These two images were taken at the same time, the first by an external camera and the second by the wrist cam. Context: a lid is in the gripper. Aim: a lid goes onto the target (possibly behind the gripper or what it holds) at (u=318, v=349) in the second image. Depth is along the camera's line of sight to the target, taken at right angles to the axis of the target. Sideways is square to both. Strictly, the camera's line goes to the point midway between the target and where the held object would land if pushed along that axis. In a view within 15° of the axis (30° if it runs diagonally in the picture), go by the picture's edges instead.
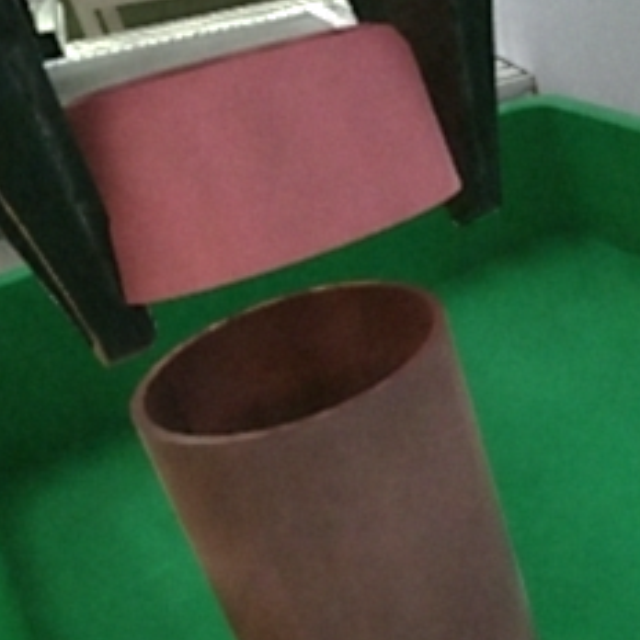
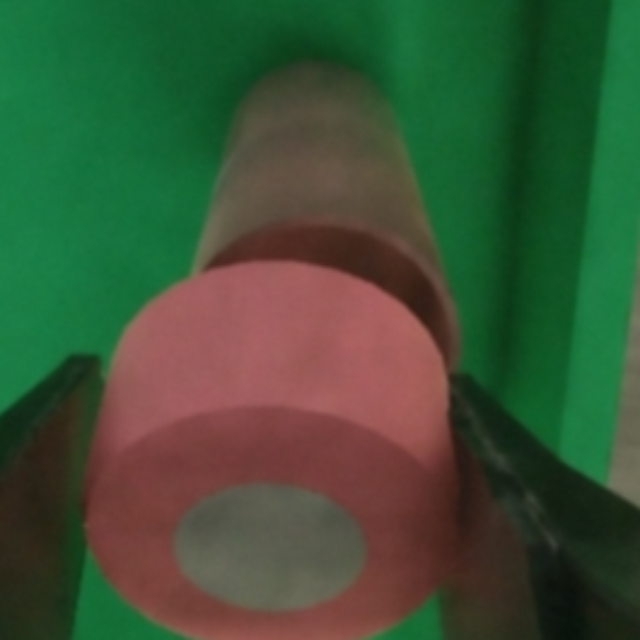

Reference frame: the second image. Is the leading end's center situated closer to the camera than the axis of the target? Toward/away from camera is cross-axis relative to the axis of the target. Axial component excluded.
Yes
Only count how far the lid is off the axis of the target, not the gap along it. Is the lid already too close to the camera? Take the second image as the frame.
Yes
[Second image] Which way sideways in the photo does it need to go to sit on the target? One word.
right
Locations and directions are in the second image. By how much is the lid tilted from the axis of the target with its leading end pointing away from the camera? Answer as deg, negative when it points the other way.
-14
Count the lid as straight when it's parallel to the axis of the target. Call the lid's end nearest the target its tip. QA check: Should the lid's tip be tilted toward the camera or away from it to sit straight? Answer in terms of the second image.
The tip should be tilted 14° away from the camera.
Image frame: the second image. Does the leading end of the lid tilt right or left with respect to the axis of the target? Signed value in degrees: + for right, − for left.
1
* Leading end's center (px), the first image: (300, 237)
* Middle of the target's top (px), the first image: (295, 351)
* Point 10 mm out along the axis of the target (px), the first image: (272, 290)
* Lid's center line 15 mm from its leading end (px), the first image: (258, 133)
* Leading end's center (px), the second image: (277, 398)
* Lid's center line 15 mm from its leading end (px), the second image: (273, 483)
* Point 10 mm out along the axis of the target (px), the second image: (318, 381)
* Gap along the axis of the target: 1.60 cm
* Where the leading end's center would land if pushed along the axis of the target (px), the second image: (280, 344)
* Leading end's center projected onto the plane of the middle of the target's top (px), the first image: (335, 336)
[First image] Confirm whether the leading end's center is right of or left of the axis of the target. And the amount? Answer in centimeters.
0.55 cm right
